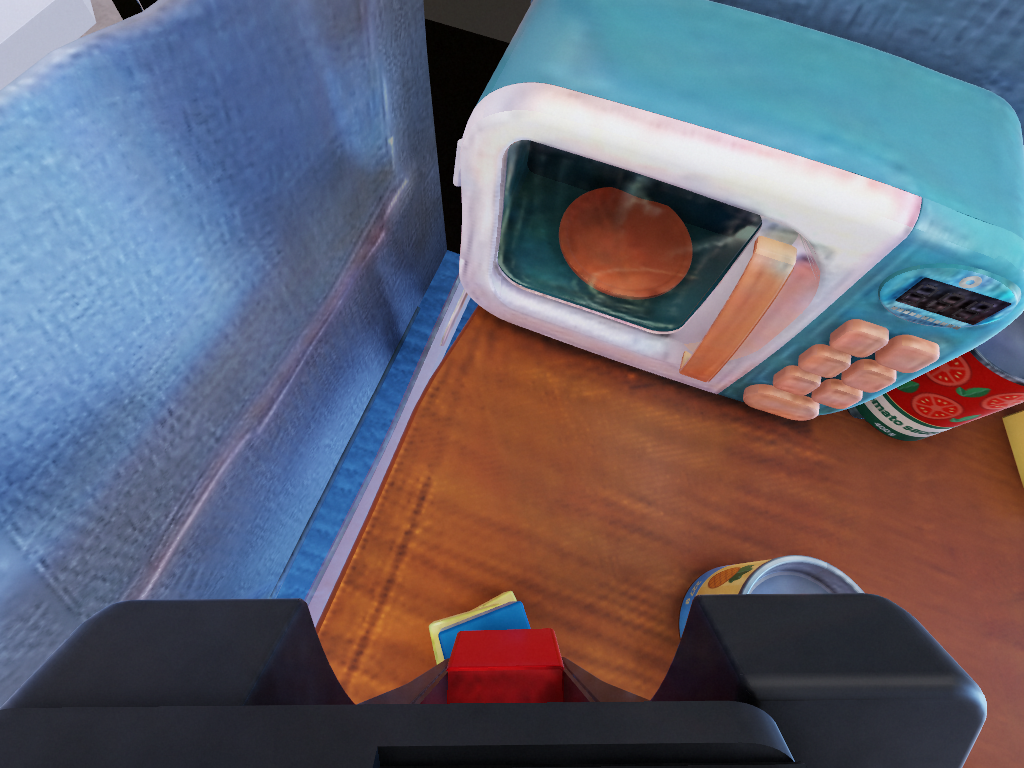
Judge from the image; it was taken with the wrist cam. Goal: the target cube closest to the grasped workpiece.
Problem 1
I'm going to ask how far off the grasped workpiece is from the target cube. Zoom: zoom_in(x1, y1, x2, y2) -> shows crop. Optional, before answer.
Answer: zoom_in(420, 518, 670, 768)
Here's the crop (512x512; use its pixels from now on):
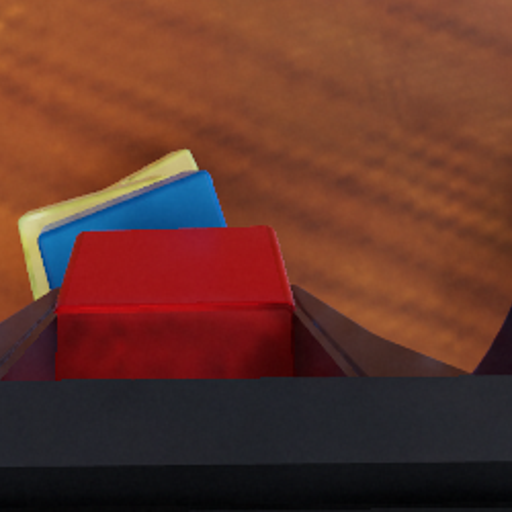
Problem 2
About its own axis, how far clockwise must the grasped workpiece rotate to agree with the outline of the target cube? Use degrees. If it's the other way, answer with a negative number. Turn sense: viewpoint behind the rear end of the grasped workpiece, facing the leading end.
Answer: -18
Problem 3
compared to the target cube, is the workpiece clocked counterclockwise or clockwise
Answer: clockwise
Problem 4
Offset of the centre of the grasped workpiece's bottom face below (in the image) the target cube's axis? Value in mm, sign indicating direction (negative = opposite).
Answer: 4
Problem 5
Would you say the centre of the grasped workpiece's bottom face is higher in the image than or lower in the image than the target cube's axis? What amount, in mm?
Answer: Lower, 4 mm
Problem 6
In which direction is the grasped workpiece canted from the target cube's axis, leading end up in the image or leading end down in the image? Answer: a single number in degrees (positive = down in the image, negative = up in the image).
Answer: -15
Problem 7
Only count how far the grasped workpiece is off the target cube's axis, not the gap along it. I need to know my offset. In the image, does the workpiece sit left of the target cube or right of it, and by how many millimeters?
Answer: Right of it, 3 mm
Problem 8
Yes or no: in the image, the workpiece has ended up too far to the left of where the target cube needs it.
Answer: No
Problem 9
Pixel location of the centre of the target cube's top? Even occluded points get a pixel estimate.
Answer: (152, 298)
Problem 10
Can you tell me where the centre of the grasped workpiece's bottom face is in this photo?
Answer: (176, 332)
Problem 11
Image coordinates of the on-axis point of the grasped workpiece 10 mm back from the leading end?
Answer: (176, 364)
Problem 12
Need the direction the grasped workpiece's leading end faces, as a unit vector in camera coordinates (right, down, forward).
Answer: [-0.01, 0.14, 0.99]
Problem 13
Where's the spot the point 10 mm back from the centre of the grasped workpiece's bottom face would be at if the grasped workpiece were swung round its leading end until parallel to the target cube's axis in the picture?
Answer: (183, 342)
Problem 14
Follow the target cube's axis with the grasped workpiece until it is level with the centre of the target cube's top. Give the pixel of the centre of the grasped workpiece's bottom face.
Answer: (172, 326)
